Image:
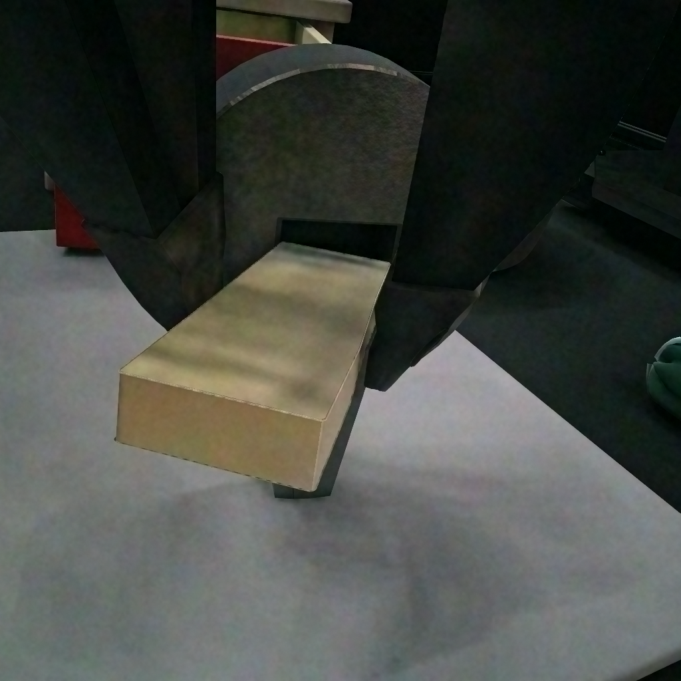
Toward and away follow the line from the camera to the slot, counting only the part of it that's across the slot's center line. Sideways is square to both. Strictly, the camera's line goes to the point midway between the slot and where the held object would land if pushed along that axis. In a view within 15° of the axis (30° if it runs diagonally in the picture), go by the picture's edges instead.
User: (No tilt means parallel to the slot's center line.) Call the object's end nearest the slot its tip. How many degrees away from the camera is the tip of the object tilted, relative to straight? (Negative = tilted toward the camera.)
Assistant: 19°
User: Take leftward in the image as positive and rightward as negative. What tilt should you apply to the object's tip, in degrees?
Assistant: 15°
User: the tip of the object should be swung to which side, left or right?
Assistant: left
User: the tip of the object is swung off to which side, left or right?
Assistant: right
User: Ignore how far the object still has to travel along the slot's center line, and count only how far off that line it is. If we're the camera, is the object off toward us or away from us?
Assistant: away from us
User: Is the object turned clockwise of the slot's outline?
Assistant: Yes.
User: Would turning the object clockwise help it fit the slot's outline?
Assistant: No.
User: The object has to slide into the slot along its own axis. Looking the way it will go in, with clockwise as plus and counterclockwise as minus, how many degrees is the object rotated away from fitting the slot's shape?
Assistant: +2°
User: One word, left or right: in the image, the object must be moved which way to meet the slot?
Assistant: right
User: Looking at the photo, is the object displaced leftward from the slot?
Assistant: Yes
